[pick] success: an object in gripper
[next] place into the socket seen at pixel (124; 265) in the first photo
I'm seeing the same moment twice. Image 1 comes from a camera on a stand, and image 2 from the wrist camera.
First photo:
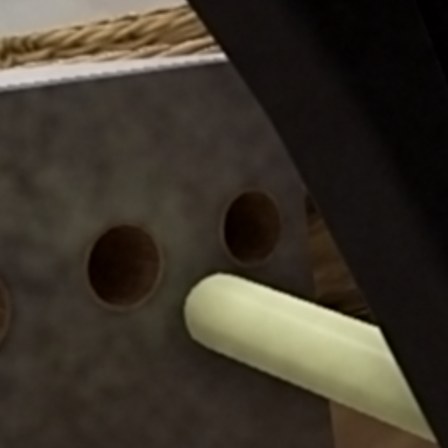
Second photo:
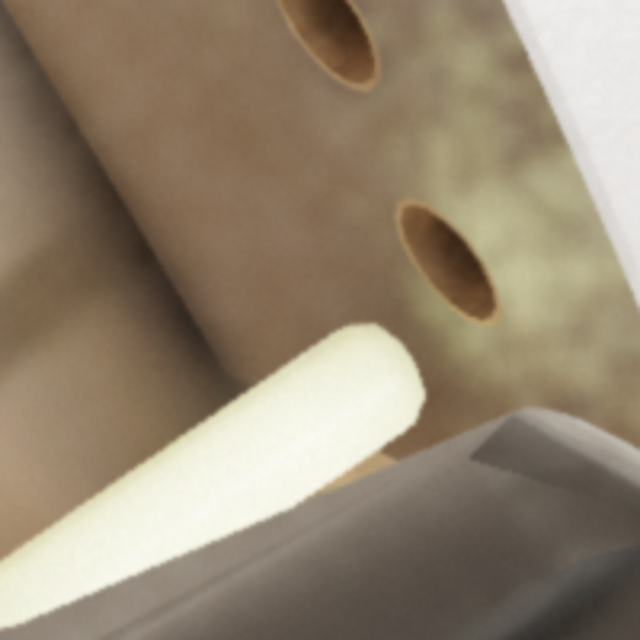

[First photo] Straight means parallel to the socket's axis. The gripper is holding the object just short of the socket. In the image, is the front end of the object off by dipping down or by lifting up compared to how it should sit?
up
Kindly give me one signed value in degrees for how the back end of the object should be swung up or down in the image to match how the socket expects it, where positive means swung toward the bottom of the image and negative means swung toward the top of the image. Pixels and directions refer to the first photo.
-6°
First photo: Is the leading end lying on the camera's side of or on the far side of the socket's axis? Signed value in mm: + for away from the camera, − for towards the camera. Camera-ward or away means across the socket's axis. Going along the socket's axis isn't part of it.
+8.1
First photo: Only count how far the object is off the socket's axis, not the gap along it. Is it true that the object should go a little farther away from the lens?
No
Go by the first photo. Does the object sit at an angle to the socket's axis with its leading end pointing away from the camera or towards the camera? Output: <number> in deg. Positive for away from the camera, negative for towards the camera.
-2
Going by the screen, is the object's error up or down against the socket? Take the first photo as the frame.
The error is down on the screen.
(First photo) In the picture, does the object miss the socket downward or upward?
It misses downward in the picture.
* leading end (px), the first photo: (204, 305)
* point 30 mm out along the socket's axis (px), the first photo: (343, 305)
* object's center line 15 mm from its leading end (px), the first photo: (305, 344)
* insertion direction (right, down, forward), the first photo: [-0.75, -0.09, 0.66]
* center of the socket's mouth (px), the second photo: (447, 263)
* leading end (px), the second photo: (404, 357)
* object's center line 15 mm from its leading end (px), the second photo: (202, 495)
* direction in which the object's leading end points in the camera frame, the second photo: [0.83, -0.56, 0.06]
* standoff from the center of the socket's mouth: 2.9 mm
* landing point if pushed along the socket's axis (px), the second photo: (439, 330)
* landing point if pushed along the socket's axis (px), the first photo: (187, 301)
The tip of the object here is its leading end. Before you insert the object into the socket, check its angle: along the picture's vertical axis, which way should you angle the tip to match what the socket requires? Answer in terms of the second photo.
Up
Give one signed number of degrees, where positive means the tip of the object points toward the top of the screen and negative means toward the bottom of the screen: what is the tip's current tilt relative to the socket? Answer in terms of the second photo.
-4
